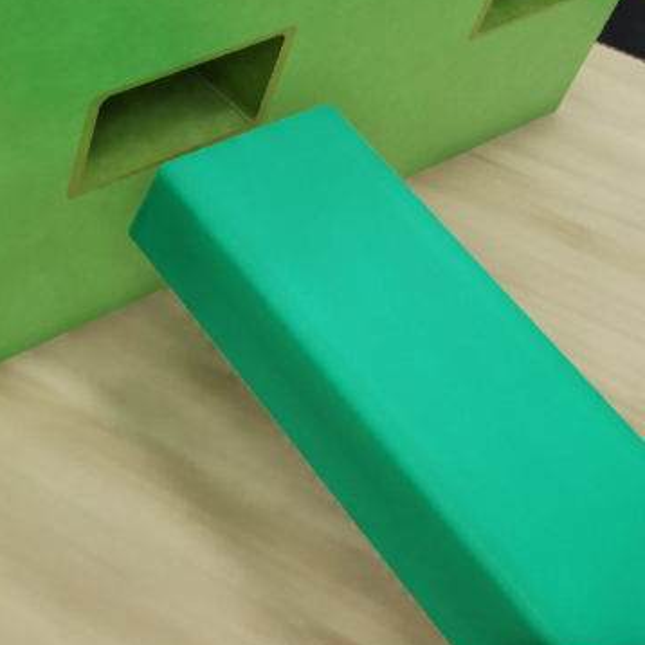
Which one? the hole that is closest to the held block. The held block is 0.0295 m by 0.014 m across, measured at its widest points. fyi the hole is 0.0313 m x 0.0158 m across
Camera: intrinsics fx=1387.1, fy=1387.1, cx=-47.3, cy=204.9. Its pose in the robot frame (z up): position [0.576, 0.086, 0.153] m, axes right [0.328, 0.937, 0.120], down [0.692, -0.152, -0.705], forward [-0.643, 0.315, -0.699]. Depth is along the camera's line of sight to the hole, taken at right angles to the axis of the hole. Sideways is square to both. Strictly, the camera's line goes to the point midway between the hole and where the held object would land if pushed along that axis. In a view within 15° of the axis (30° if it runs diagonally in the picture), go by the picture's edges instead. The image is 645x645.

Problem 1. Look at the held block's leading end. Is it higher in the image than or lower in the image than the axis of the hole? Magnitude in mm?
lower, 1.1 mm
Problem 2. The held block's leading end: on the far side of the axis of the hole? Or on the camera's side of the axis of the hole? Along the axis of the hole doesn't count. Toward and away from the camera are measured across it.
far side
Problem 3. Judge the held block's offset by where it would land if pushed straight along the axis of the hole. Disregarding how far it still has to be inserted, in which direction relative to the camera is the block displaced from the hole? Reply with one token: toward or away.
away
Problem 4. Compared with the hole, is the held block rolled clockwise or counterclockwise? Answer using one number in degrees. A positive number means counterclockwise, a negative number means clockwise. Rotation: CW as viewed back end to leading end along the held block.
-1
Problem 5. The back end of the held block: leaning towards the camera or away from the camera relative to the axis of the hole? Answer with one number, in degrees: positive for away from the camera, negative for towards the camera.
5
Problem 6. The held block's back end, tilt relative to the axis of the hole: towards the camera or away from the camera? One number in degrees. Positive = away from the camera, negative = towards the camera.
5
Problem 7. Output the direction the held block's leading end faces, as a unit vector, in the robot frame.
[-0.96, -0.23, 0.13]
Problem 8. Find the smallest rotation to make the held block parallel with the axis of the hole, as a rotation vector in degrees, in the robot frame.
[2, -7, 1]
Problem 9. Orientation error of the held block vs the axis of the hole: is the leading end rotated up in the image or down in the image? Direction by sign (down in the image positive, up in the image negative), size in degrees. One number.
-6
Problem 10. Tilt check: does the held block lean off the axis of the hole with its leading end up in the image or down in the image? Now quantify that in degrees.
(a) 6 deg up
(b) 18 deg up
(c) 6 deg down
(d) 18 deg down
a
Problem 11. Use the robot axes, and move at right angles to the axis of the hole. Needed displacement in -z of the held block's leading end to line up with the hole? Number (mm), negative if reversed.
-1.9
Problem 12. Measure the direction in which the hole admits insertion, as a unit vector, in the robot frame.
[-0.97, -0.24, 0.00]
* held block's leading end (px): x=227, y=164
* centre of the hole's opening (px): x=183, y=111
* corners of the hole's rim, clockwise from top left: x=101, y=98, x=287, y=32, x=254, y=122, x=77, y=192
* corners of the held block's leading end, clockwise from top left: x=157, y=161, x=331, y=97, x=288, y=167, x=121, y=233
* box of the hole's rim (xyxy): [77, 32, 287, 192]
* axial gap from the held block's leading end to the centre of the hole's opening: 9.1 mm
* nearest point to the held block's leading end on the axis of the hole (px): x=229, y=154
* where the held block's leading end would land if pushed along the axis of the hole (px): x=182, y=121
